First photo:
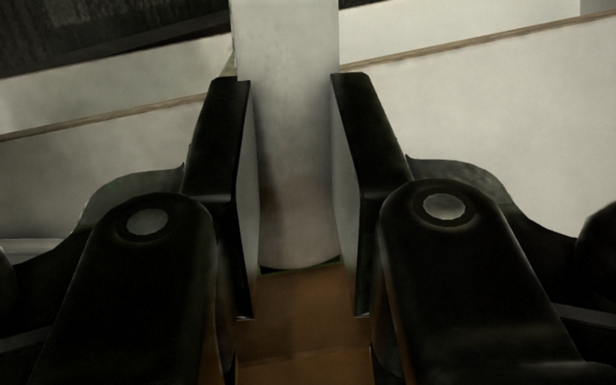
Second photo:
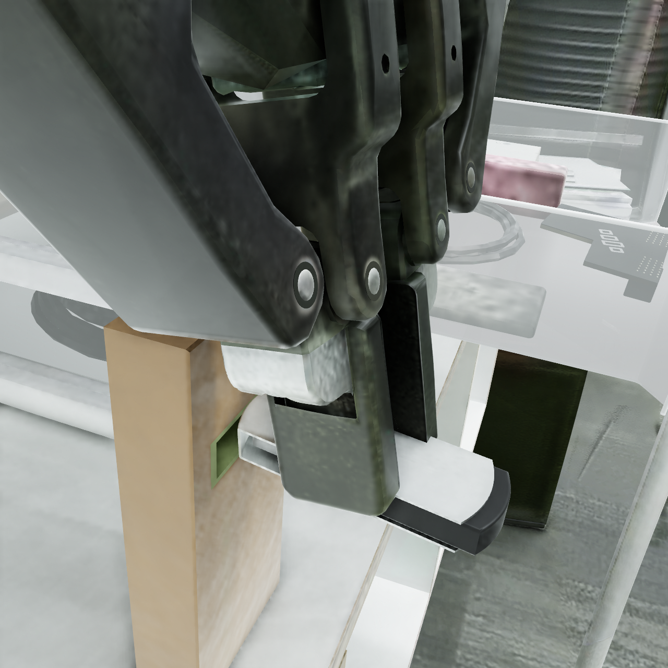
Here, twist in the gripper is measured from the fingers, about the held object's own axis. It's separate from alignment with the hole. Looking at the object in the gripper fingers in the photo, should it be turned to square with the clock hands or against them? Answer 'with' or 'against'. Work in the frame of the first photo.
with
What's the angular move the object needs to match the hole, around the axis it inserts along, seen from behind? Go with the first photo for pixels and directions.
7.0 degrees clockwise
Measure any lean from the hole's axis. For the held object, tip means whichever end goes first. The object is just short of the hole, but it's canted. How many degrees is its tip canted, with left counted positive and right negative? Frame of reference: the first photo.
+6.8°
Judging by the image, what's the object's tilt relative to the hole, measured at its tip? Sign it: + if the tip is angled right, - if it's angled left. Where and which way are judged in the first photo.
-6.8°
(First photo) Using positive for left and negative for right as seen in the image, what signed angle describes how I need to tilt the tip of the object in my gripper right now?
-6.8°
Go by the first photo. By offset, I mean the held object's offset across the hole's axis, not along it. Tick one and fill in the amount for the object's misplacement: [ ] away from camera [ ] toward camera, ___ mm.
Toward camera, 7.2 mm
